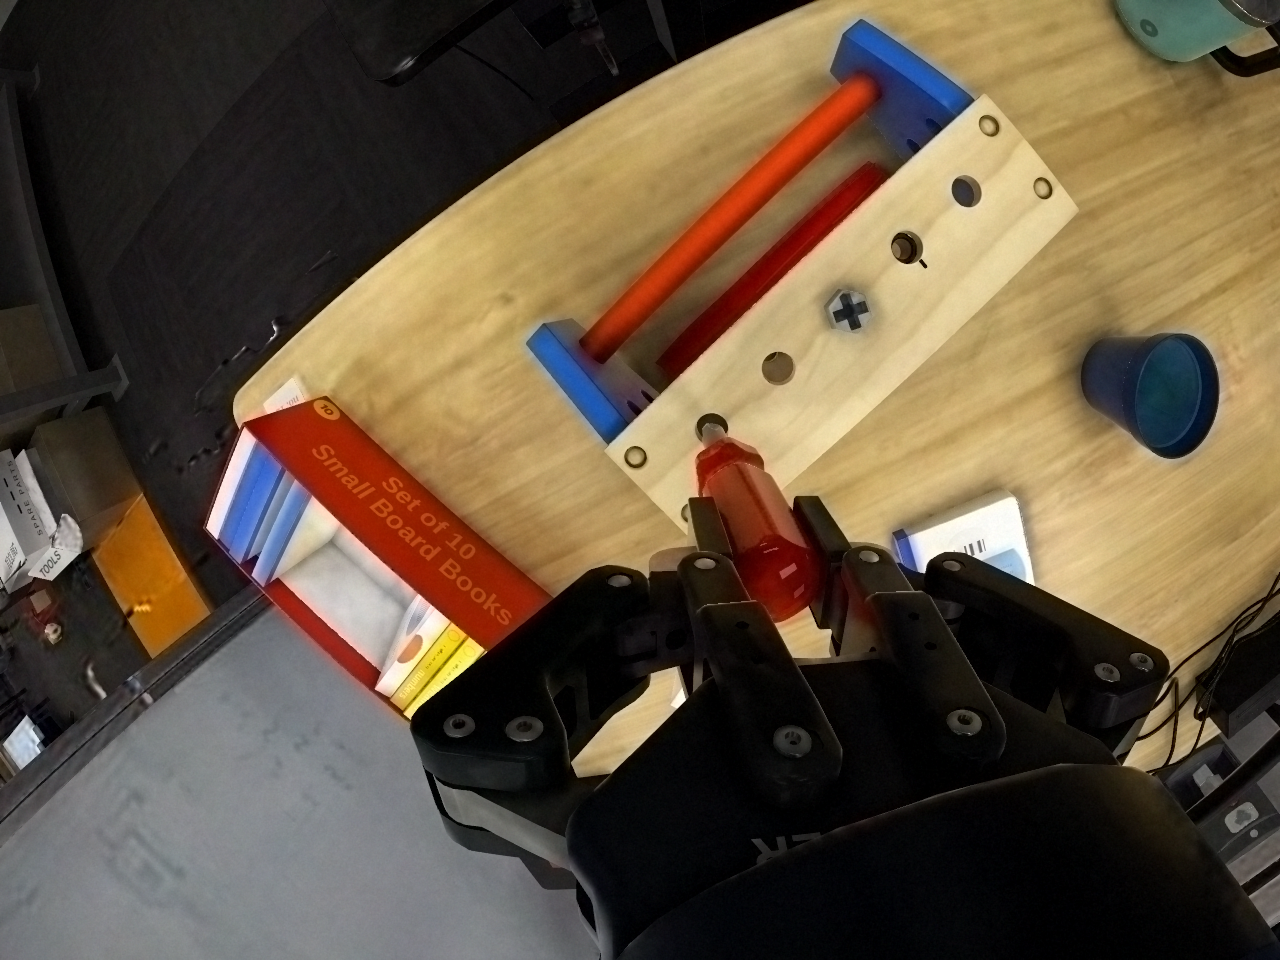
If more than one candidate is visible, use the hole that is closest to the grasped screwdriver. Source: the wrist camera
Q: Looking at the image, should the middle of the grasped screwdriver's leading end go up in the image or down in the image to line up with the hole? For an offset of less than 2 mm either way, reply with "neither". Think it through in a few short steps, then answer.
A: Leading end at x=709, y=427, hole at x=711, y=429
Gap along the axis ≈ 7.7 mm
Pushed straight in, it lands at x=709, y=423
Its miss has a component of 5.8 px up in the image
Scale that way ≈ 2.18 px/mm
Offset = 5.8 / 2.18 = 2.7 mm
So: Down

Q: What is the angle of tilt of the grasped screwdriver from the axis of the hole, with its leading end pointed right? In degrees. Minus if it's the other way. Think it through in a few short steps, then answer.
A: Leading end at x=709, y=427
50 mm back along its center line: x=726, y=467
If it were straight, that would be at x=702, y=457
The difference has a component of 23.9 px right
At about 2.8 px/mm, that's 23.9 / 2.8 = 8.5 mm
Its rear end leans asin(8.5 / 50) = 10° that way, so its leading end points left
So: -10

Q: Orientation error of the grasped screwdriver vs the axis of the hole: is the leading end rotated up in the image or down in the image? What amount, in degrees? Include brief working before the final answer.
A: Leading end at x=709, y=427
50 mm back along its center line: x=726, y=467
If it were straight, that would be at x=702, y=457
The difference has a component of 9.6 px down in the image
At about 2.7 px/mm, that's 9.6 / 2.7 = 3.6 mm
Its rear end leans asin(3.6 / 50) = 4° that way, so its leading end points up in the image
So: Up, 4°

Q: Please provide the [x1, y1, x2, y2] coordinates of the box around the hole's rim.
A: [695, 413, 728, 445]

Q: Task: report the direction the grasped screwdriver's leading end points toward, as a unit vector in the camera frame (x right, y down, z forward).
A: [-0.02, -0.37, 0.93]

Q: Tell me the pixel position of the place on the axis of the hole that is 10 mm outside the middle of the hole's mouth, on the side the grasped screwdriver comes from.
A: x=711, y=434
